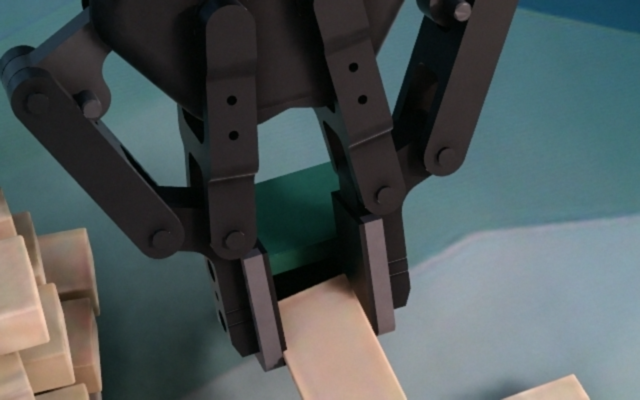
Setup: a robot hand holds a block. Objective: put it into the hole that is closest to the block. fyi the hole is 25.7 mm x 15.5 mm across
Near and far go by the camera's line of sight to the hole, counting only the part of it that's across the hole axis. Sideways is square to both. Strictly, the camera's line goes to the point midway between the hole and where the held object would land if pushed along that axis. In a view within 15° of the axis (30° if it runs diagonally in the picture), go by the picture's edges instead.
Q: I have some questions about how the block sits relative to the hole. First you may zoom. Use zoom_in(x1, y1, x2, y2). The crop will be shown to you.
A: zoom_in(200, 200, 400, 400)
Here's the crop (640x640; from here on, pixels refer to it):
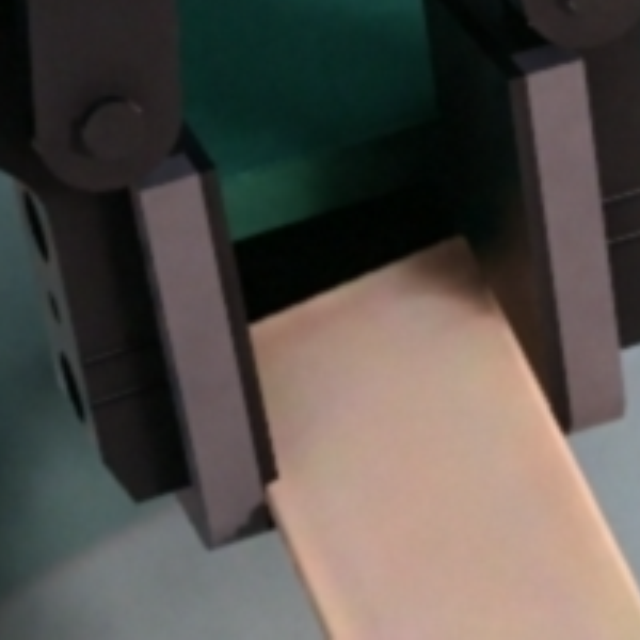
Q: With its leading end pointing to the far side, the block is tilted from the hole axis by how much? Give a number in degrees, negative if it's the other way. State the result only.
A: -14
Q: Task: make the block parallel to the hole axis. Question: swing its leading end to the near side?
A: no
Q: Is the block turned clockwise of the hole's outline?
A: No.
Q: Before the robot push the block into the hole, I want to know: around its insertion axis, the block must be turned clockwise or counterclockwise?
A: Clockwise
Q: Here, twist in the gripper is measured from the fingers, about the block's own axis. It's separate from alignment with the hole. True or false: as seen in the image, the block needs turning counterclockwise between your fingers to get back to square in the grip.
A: False
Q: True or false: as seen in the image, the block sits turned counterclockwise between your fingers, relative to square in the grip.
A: True
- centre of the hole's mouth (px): (359, 271)
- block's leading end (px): (346, 329)
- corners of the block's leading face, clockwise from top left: (197, 343), (461, 228), (489, 316), (233, 428)
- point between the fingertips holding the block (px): (371, 371)
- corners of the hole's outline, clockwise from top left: (211, 248), (486, 161), (501, 294), (233, 381)
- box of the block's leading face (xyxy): [197, 228, 489, 428]
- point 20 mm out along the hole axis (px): (439, 407)
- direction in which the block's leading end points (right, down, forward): [-0.36, -0.71, 0.61]
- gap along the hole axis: 6.3 mm
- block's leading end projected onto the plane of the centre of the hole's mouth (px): (321, 288)
